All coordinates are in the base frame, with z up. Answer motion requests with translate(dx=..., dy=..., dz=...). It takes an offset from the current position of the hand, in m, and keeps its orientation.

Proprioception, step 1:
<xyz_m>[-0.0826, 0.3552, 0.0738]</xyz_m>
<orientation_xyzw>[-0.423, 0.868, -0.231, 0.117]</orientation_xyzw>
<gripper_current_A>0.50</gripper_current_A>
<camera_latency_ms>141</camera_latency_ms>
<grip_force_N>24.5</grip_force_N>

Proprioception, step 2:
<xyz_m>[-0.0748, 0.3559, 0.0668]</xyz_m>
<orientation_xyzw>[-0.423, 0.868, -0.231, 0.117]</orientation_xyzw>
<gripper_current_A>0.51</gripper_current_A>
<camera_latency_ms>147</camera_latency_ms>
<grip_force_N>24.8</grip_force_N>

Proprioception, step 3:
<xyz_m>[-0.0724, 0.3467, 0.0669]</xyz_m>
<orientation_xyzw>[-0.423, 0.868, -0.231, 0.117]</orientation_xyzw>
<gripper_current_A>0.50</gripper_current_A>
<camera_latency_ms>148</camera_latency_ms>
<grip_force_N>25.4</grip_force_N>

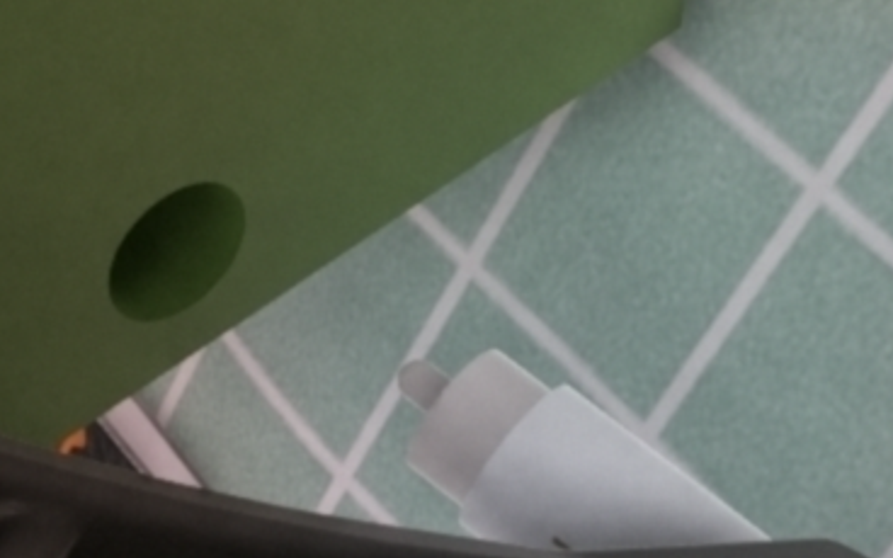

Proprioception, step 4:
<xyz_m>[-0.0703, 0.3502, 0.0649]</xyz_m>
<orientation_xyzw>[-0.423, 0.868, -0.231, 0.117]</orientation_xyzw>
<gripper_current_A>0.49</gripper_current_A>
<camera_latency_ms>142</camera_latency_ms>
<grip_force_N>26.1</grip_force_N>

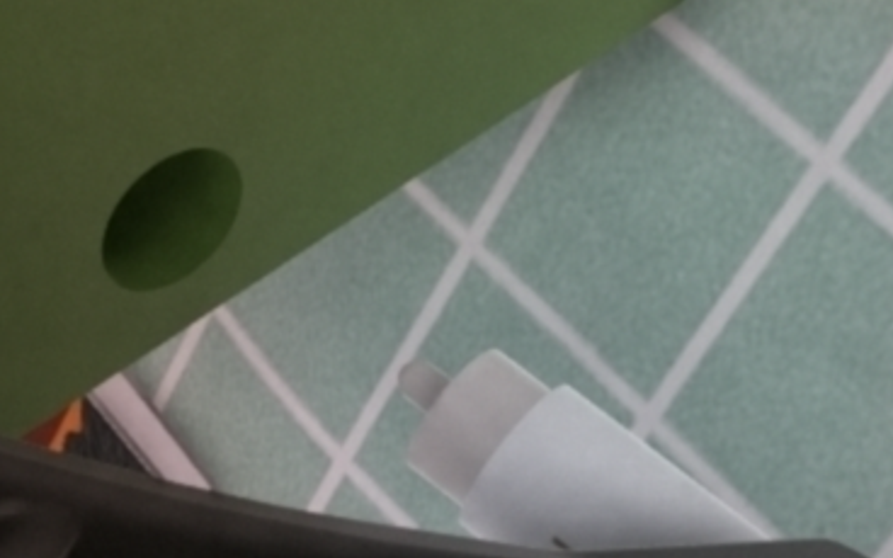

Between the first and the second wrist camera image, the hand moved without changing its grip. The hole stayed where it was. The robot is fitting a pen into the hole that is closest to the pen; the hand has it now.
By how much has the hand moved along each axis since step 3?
[0.0021, 0.0035, -0.0020]
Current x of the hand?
-0.0703
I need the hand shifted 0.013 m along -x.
translate(dx=-0.0130, dy=0.0000, dz=0.0000)
